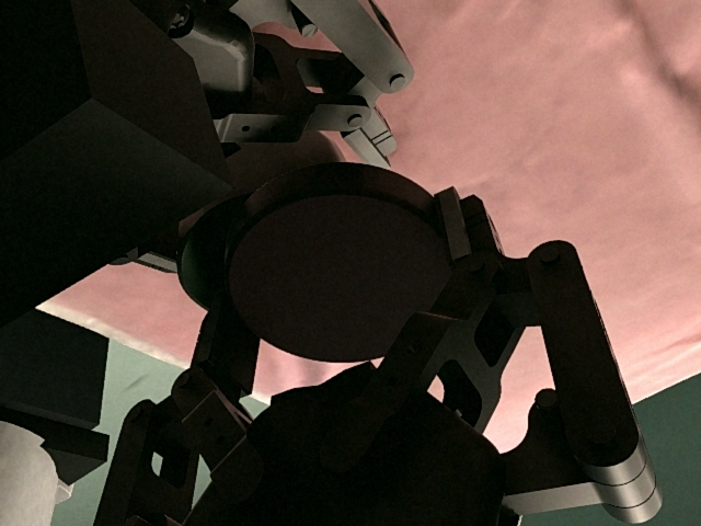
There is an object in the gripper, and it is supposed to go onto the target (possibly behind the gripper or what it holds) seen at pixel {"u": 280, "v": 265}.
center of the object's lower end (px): (342, 263)
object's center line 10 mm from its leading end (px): (342, 282)
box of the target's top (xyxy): [177, 188, 379, 325]
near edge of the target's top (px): (261, 188)
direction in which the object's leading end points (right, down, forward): [-0.01, -0.64, 0.77]
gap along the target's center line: 11 mm
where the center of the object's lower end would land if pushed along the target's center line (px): (336, 242)
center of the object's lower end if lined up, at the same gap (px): (284, 287)
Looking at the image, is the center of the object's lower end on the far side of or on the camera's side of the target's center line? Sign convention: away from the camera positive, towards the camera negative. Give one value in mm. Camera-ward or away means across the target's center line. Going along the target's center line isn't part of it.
-7
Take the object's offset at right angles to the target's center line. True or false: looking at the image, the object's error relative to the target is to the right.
True
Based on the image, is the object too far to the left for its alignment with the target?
No
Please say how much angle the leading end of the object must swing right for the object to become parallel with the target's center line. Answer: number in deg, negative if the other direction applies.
-10
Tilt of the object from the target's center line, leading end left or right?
right
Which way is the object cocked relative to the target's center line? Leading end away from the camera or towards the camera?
away
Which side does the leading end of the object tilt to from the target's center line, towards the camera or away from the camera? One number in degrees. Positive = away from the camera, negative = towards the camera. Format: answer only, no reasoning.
+9
